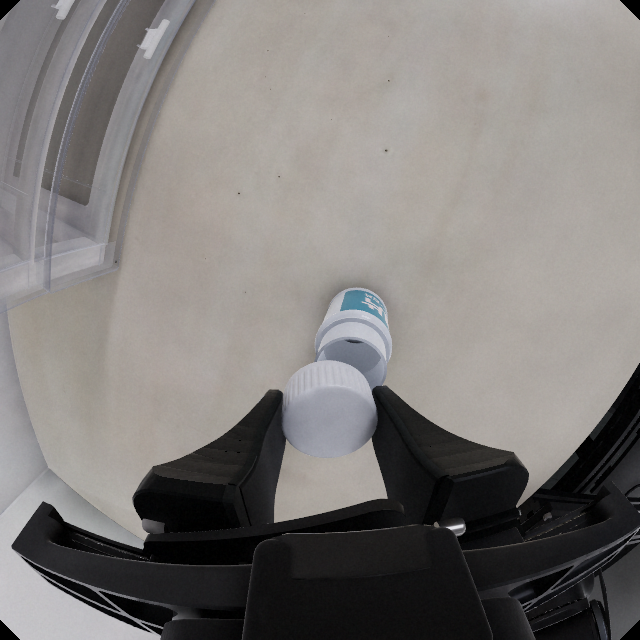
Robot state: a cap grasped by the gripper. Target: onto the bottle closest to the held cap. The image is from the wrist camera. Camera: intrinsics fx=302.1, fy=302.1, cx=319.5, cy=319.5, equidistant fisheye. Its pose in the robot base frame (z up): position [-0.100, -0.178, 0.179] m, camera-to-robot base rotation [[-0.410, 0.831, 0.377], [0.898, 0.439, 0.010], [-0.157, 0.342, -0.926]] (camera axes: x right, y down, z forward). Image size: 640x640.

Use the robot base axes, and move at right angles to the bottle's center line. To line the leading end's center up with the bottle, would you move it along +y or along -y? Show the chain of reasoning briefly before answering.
Move right ≈ 7.1 mm, along [-0.29, 0.96, 0.00]
Move farther from the camera ≈ -10.3 mm, along [0.96, 0.29, 0.00]
y: 7.1 × 0.96 + -10.3 × 0.29 = 3.8 mm
Answer: +y
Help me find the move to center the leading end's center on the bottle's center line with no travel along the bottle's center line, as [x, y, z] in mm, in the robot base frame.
[-11.9, 3.9, 0.0]
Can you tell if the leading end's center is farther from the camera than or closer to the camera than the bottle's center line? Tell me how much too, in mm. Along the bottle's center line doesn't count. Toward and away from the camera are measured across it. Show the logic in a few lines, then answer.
Leading end at x=327, y=398, bottle at x=350, y=370
Gap along the axis ≈ 8.2 mm
Pushed straight on, it lands at x=329, y=387
Its miss has a component of 20.5 px farther from the camera
Scale that way ≈ 1.99 px/mm
Offset = 20.5 / 1.99 = 10.3 mm
Answer: Farther, 10.3 mm
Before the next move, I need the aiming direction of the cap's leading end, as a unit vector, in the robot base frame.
[0.09, -0.18, -0.98]
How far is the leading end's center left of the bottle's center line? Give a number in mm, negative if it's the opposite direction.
7.1
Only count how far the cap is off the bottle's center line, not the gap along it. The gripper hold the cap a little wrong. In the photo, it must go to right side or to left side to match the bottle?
Right side
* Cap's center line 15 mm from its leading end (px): x=329, y=420
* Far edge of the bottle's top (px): x=343, y=400
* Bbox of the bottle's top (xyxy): [313, 336, 386, 400]
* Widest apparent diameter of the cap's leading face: 87 px
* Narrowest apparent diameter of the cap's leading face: 71 px
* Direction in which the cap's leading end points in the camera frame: [-0.05, -0.34, 0.94]
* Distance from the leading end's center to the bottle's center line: 12.5 mm
